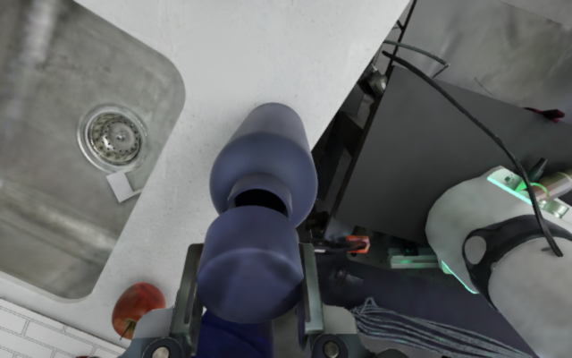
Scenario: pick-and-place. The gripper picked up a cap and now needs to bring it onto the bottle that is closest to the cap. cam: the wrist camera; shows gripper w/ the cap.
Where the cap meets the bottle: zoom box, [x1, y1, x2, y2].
[200, 150, 350, 300]
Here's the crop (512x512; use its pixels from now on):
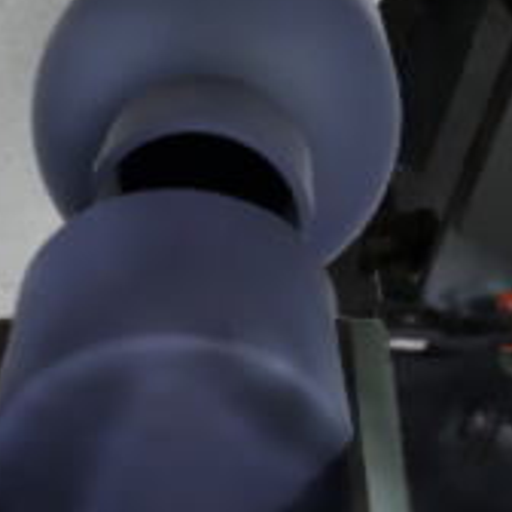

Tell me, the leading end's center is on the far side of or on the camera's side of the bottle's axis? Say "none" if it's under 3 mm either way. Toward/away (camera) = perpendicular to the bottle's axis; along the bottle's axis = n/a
none

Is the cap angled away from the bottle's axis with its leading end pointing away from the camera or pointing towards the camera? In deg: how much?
11° towards

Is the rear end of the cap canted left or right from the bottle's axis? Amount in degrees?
6° right

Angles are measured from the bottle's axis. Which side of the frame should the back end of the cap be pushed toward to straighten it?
Left

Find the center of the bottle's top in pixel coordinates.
(196, 229)

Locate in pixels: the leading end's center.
(178, 314)

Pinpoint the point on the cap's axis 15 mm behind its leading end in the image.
(174, 398)

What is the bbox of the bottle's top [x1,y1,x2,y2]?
[79, 120, 312, 330]

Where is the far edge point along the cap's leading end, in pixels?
(154, 424)

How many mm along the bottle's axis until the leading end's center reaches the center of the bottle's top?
25 mm

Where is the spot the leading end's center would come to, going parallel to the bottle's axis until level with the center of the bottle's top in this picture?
(194, 230)

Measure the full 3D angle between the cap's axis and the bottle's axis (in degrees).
12
